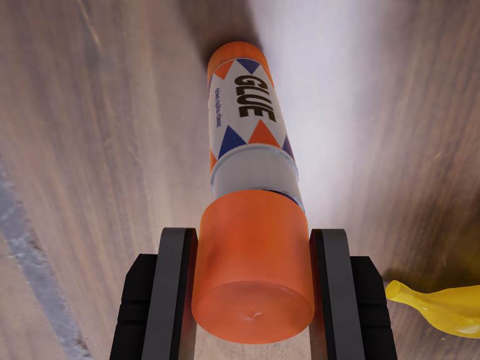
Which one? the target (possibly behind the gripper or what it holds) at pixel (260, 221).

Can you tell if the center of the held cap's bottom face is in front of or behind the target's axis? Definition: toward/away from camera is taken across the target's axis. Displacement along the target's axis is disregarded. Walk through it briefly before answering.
Leading end at (253, 227), target at (260, 221)
Gap along the axis ≈ 7.2 mm
Pushed straight on, it lands at (251, 208)
Its miss has a component of 14.5 px toward the viewer
Scale that way ≈ 2.67 px/mm
Offset = 14.5 / 2.67 = 5.4 mm
Final answer: in front
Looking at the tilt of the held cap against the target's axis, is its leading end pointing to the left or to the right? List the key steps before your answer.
Leading end at (253, 227)
20 mm back along its center line: (252, 296)
If it were straight, that would be at (262, 293)
The difference has a component of 9.9 px to the left
At about 4.57 px/mm, that's 9.9 / 4.57 = 2.2 mm
Its rear end leans asin(2.2 / 20) = 6° that way, so its leading end points to the right
Final answer: right
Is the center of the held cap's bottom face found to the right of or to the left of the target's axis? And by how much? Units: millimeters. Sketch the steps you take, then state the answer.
Leading end at (253, 227), target at (260, 221)
Gap along the axis ≈ 7.2 mm
Pushed straight on, it lands at (251, 208)
Its miss has a component of 7.4 px to the left
Scale that way ≈ 3.71 px/mm
Offset = 7.4 / 3.71 = 2.0 mm
Final answer: left, 2.0 mm
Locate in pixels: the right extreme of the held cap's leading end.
(307, 225)
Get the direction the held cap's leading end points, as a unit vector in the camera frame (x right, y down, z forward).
[0.03, -0.68, 0.74]
